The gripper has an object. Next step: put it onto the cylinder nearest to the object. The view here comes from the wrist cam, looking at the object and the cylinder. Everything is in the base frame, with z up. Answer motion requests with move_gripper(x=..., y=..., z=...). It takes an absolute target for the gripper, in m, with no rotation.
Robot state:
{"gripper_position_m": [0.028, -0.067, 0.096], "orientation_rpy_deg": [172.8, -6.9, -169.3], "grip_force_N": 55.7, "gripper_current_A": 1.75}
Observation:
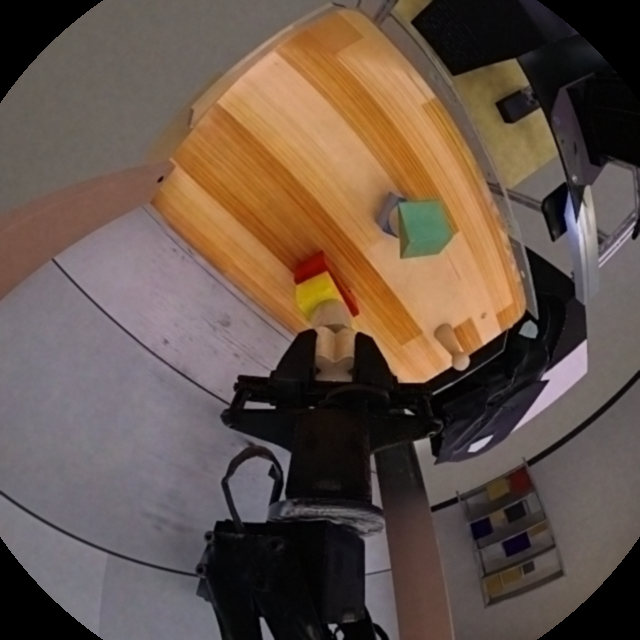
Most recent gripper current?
1.75 A
